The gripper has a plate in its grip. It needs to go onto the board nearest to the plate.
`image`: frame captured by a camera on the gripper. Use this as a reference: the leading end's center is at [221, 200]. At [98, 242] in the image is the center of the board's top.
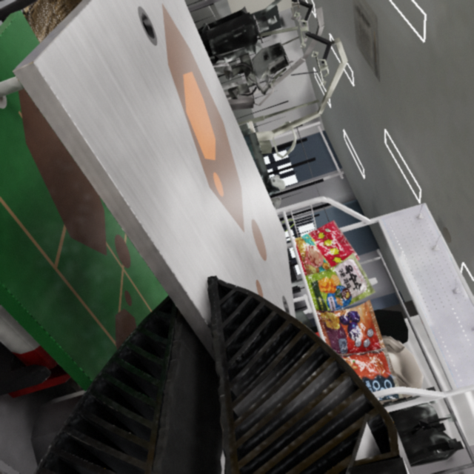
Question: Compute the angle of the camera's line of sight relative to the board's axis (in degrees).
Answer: 69°
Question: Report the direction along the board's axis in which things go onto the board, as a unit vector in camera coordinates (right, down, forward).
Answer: [-0.95, 0.30, 0.10]
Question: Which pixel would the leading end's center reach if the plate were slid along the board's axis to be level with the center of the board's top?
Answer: [97, 240]
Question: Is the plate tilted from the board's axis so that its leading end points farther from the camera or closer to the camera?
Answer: Farther
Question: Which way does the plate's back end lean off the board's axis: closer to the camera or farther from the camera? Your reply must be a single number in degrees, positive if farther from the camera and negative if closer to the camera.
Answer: -8
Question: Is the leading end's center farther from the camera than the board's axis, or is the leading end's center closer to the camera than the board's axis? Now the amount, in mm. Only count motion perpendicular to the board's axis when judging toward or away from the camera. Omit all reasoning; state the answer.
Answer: Farther, 0.2 mm
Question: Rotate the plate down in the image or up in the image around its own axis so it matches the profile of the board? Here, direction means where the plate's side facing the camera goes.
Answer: Down
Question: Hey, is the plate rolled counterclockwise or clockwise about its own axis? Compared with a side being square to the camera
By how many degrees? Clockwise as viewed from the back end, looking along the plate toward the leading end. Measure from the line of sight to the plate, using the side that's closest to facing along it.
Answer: Counterclockwise, 32°
